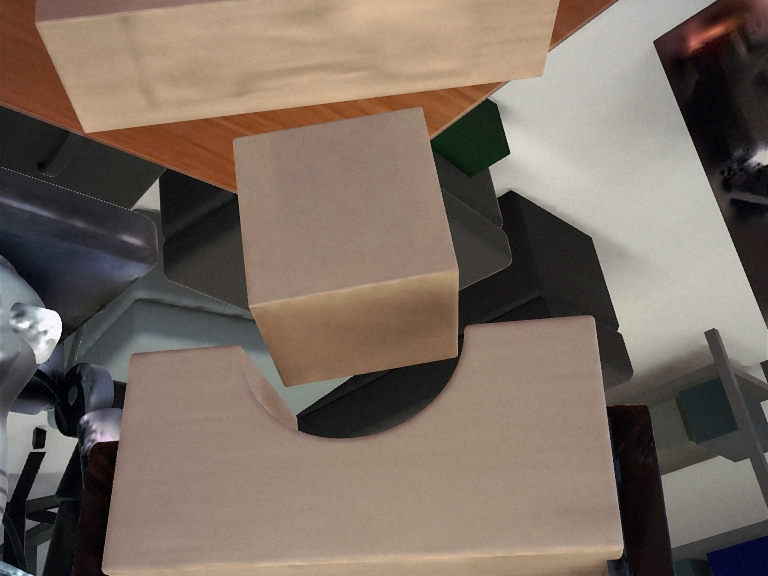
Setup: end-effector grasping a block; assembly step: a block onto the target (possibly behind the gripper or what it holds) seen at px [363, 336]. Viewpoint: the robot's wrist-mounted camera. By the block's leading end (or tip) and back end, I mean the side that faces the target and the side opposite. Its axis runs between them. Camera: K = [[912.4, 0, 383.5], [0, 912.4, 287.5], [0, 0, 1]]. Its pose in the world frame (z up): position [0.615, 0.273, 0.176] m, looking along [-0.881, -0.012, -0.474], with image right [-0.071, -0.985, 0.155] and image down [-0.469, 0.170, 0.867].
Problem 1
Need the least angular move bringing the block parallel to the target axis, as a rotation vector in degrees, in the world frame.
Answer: [9, 0, 0]
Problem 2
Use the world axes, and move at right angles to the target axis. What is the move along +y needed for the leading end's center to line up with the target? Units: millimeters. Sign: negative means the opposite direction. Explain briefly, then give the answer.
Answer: Move right ≈ -0.5 mm, along [-0.02, -1.00, 0.00]
Move to the far side ≈ 3.4 mm, along [-1.00, 0.02, 0.00]
y: -0.5 × -1.0 + 3.4 × 0.02 = 0.6 mm
So: +0.6
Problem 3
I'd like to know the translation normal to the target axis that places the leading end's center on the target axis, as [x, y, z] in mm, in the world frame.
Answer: [-3.4, 0.6, 0.0]
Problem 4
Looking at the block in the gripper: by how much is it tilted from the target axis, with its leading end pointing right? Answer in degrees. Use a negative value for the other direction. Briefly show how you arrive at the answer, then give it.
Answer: Leading end at (373,375)
20 mm back along its center line: (373,516)
If it were straight, that would be at (396,513)
The difference has a component of 22.8 px left
At about 7.61 px/mm, that's 22.8 / 7.61 = 3.0 mm
Its back end leans asin(3.0 / 20) = 9° that way, so its leading end points right
So: +9
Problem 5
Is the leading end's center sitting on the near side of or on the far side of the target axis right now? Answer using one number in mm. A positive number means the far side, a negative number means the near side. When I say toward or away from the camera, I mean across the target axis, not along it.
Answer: -3.4
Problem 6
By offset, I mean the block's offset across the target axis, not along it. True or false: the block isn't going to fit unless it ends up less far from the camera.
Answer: False
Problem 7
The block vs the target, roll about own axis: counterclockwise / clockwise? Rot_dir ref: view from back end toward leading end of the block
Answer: counterclockwise
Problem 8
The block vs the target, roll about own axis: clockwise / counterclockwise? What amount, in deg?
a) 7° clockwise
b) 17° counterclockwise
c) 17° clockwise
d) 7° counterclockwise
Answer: d
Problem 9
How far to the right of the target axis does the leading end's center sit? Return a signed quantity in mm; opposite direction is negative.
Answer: +0.5
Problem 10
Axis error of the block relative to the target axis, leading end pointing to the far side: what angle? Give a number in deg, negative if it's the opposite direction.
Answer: -1
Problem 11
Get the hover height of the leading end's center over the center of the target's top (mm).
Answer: 7.9
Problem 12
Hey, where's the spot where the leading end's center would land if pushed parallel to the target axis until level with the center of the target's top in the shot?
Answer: (365,325)
